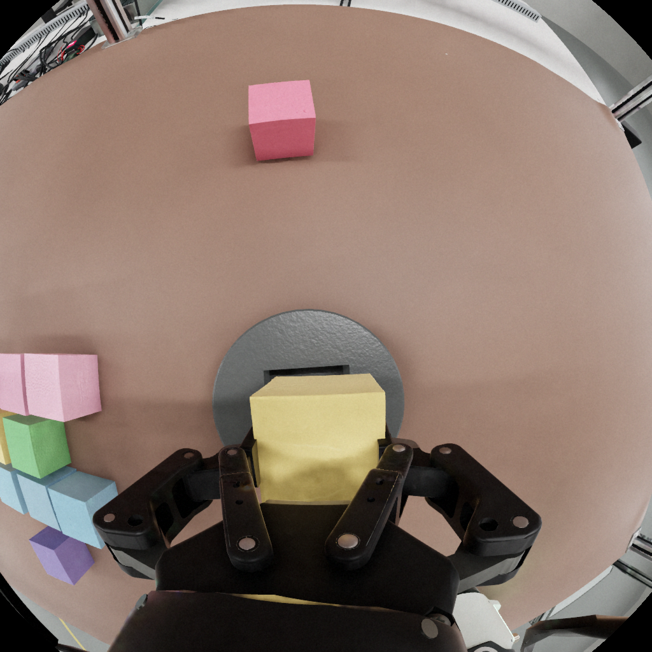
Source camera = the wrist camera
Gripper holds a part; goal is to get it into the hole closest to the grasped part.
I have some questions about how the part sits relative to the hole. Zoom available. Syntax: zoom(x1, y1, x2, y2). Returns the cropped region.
zoom(230, 300, 410, 480)
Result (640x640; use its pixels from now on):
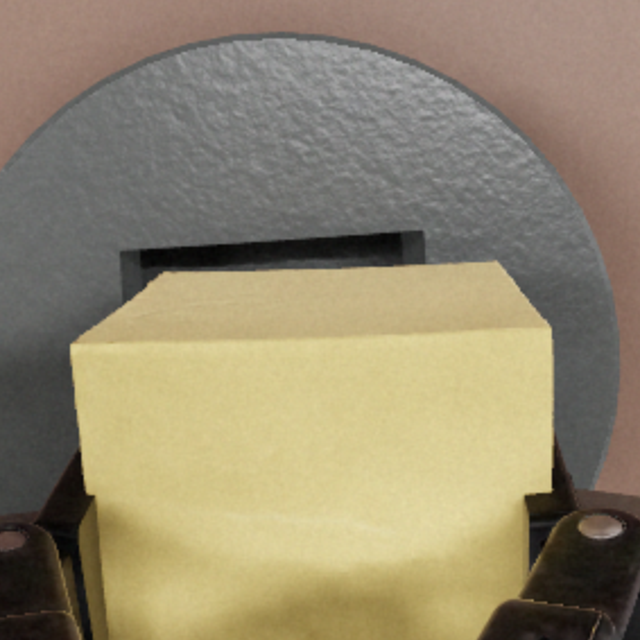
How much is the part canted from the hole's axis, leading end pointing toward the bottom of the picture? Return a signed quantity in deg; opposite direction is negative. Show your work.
Leading end at (335, 424)
50 mm back along its center line: (319, 532)
If it were straight, that would be at (362, 515)
The difference has a component of 17.2 px toward the bottom of the picture
At about 6.51 px/mm, that's 17.2 / 6.51 = 2.6 mm
Its back end leans asin(2.6 / 50) = 3° that way, so its leading end points toward the top of the picture
Answer: -3
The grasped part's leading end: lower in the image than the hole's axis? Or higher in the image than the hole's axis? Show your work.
Leading end at (335, 424), hole at (281, 386)
Gap along the axis ≈ 26.6 mm
Pushed straight in, it lands at (326, 392)
Its miss has a component of 6.0 px toward the bottom of the picture
Scale that way ≈ 4.55 px/mm
Offset = 6.0 / 4.55 = 1.3 mm
Answer: lower
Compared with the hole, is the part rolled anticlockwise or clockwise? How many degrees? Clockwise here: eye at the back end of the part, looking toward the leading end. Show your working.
Across its leading end, its midline runs from (171, 426) to (502, 417)
Matched to the hole, that would run from (172, 429) to (502, 414)
So it's rolled about 1° clockwise
Answer: clockwise, 1°
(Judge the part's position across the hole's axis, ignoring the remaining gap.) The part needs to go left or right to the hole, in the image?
Left
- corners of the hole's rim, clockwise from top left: (118, 248), (424, 229), (439, 510), (144, 531)
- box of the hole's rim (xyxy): [118, 229, 439, 531]
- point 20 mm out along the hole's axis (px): (283, 409)
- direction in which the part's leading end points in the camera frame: [0.04, 0.01, 1.00]
